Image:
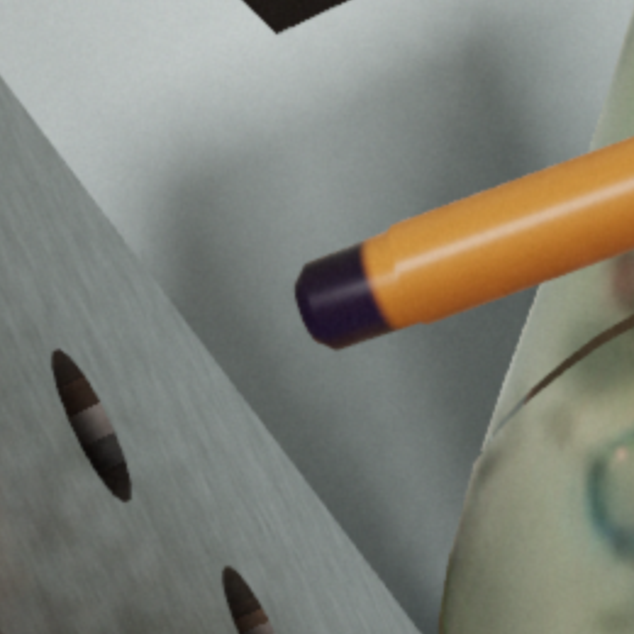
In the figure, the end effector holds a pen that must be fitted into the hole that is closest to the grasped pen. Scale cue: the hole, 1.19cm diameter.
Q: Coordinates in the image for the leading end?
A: (307, 311)
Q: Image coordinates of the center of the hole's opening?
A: (91, 425)
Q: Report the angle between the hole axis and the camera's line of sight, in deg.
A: 77°
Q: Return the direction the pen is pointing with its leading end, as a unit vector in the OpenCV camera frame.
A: [-0.90, 0.32, 0.28]
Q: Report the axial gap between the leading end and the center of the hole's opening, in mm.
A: 17.6 mm
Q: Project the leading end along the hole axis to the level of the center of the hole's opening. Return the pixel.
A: (86, 417)
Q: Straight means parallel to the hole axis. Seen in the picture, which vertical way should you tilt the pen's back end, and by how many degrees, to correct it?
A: Up, 5°
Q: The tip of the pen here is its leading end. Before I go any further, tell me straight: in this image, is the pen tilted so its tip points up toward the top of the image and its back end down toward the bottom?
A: Yes
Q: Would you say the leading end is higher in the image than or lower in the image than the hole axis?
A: Higher
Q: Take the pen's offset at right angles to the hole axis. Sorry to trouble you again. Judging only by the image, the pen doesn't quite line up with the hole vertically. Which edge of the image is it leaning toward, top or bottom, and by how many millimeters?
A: Top, 0.7 mm
